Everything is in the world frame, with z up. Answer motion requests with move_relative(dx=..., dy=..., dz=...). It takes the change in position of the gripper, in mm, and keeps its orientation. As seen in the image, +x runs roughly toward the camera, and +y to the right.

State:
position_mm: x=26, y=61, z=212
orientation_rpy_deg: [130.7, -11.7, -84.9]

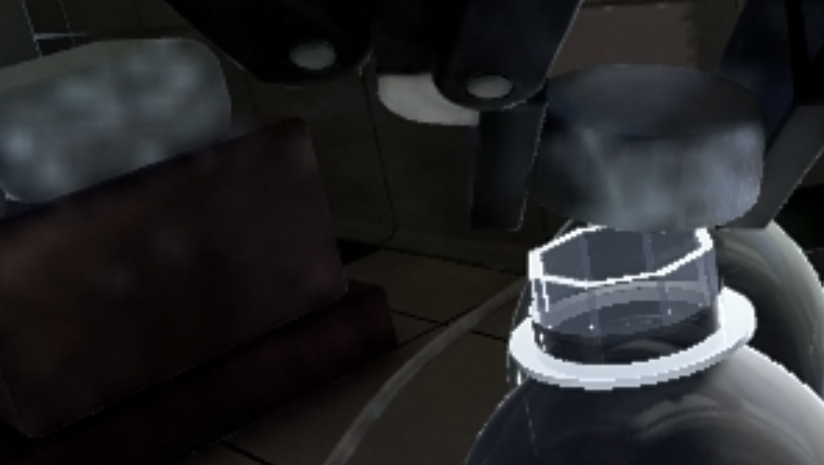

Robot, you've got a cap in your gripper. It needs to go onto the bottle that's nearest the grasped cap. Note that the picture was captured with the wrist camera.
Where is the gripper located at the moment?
x=26, y=61, z=212

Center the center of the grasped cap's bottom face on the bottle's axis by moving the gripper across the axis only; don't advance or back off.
move_relative(dx=3, dy=-4, dz=0)
